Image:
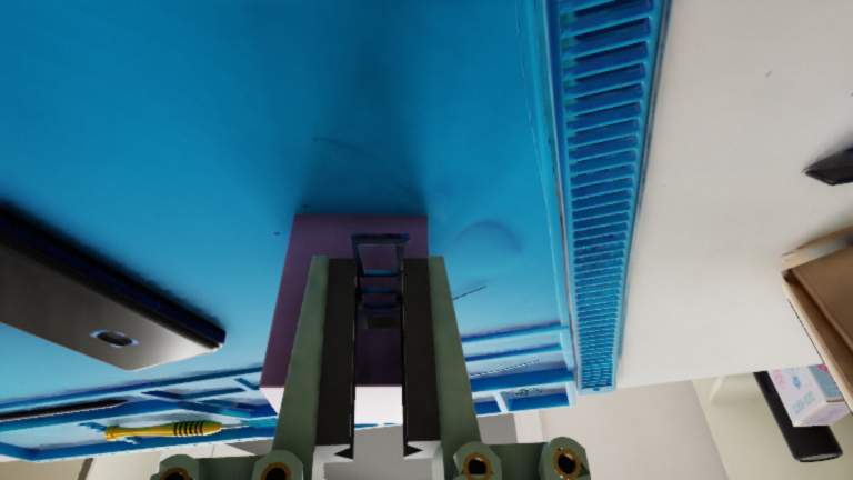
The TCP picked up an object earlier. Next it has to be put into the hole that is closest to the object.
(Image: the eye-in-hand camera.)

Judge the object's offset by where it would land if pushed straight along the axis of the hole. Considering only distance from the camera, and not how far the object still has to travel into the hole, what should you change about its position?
Move it closer to the camera
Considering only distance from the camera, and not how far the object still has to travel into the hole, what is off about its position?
It is too far from the camera
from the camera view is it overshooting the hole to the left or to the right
to the left
